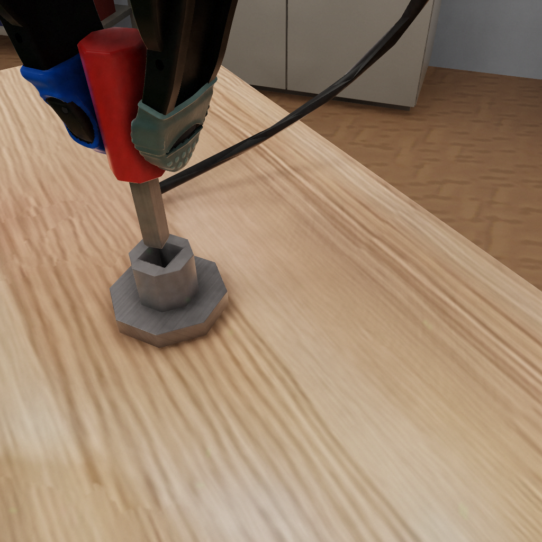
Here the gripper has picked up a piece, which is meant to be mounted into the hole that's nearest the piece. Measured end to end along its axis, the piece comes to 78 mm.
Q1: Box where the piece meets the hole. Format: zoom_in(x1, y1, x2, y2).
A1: zoom_in(90, 170, 220, 300)
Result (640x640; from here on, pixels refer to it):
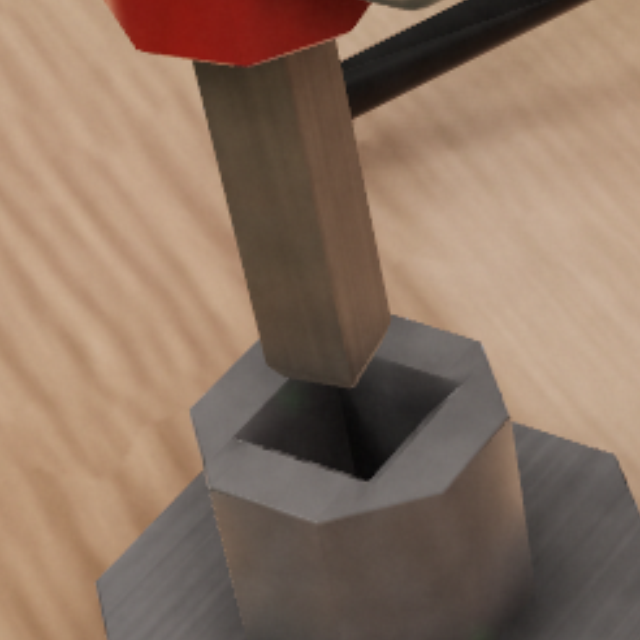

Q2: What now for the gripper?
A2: Turn the piece 10° clockwise, as seen from its top. Then slide it straight in.

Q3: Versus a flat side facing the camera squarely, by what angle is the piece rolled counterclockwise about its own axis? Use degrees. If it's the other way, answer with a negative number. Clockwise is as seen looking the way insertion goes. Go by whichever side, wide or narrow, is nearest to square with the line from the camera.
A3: -31
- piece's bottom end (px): (333, 360)
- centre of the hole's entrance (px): (348, 410)
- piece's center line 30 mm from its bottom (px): (262, 40)
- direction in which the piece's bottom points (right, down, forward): [0.03, 0.72, 0.69]
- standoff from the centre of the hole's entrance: 5 mm
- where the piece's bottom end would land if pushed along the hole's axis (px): (343, 410)
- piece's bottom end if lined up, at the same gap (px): (338, 360)
